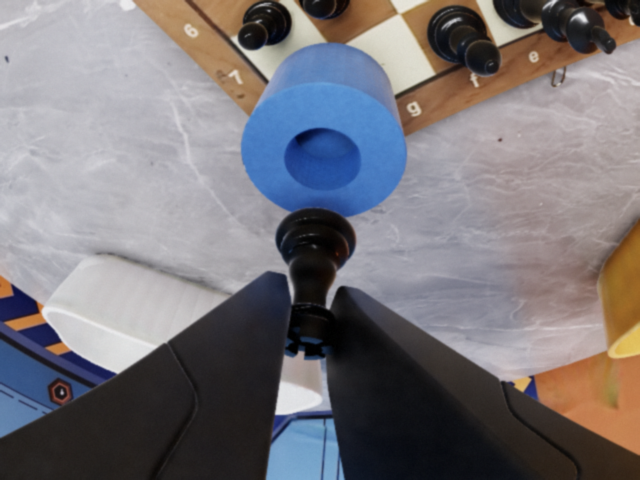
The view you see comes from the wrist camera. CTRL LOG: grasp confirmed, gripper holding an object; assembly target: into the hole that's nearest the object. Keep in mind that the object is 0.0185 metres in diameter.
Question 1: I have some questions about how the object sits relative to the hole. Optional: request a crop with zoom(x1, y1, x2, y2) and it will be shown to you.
zoom(180, 40, 520, 380)
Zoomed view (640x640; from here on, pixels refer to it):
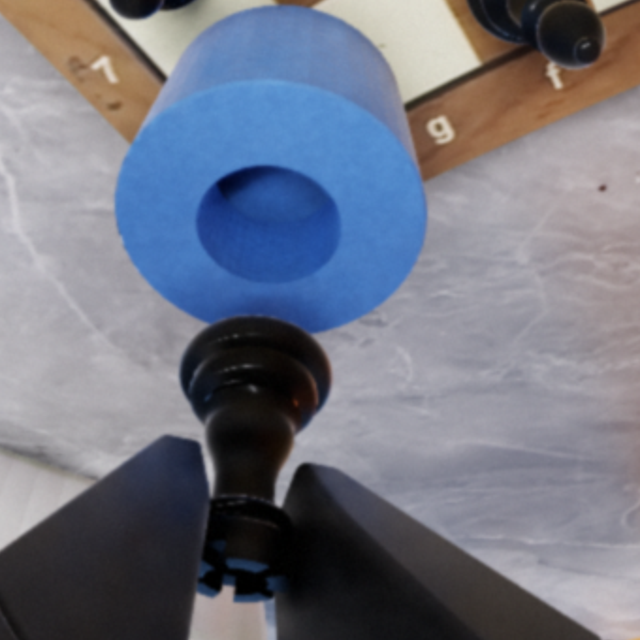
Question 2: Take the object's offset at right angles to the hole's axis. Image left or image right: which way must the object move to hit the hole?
Image left
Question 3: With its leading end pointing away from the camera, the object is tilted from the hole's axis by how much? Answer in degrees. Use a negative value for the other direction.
3
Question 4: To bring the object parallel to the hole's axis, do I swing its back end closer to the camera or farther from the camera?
farther
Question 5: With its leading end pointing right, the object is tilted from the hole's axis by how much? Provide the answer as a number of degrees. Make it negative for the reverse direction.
-1
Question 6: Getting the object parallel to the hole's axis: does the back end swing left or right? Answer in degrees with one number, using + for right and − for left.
-1
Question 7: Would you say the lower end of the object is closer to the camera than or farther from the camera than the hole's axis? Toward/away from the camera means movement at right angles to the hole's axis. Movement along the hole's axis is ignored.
farther
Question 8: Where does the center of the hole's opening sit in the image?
x=268, y=228
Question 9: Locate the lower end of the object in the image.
x=256, y=367
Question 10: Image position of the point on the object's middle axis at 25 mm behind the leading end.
x=237, y=552
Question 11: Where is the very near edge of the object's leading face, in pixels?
x=263, y=310
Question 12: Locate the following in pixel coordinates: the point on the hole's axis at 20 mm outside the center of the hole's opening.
x=256, y=323
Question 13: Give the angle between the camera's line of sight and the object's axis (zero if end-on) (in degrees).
46°
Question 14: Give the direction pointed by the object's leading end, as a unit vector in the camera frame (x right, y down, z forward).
[0.07, -0.73, 0.68]
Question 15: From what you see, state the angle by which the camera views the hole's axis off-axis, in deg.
36°
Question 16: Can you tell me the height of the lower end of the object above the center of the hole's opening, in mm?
24 mm
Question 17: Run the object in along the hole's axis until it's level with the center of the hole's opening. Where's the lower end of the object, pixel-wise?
x=270, y=246
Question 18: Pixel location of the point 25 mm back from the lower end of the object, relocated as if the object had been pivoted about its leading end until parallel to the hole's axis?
x=234, y=556
